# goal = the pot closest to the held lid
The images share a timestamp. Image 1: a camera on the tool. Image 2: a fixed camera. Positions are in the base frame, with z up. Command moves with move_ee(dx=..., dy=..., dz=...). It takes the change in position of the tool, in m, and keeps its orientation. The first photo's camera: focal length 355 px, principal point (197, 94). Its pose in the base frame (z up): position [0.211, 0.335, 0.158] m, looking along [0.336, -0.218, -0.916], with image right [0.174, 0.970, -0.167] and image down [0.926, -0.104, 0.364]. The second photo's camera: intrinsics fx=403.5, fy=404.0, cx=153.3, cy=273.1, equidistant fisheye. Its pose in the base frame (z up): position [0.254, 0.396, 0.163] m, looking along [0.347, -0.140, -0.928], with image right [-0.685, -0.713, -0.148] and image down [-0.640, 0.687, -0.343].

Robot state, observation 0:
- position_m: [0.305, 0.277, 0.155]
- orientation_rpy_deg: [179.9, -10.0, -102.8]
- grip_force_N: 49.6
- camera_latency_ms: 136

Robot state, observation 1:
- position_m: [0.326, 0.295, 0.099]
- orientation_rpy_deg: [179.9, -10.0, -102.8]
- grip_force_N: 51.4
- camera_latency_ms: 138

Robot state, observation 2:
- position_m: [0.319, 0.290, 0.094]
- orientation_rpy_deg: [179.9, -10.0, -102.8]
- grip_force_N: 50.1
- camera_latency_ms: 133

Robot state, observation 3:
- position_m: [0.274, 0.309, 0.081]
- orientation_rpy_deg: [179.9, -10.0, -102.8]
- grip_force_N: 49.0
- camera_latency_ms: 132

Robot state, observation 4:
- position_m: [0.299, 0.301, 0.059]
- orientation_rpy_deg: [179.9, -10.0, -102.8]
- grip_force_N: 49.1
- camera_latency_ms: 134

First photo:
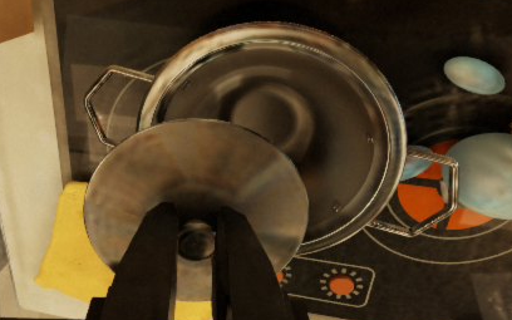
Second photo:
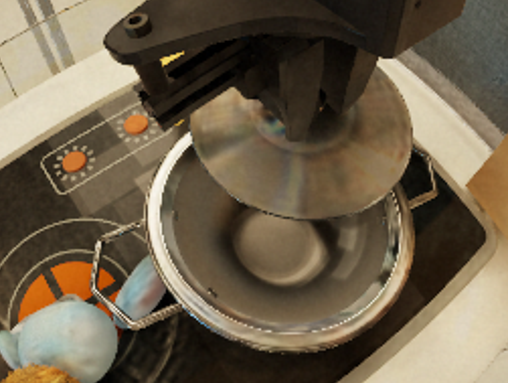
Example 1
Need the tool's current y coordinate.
0.301 m
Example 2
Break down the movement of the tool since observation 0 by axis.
[-0.006, 0.024, -0.096]
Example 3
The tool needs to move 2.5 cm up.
move_ee(dx=0.000, dy=0.000, dz=0.025)
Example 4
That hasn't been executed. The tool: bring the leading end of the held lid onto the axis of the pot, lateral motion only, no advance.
move_ee(dx=-0.015, dy=0.026, dz=0.000)
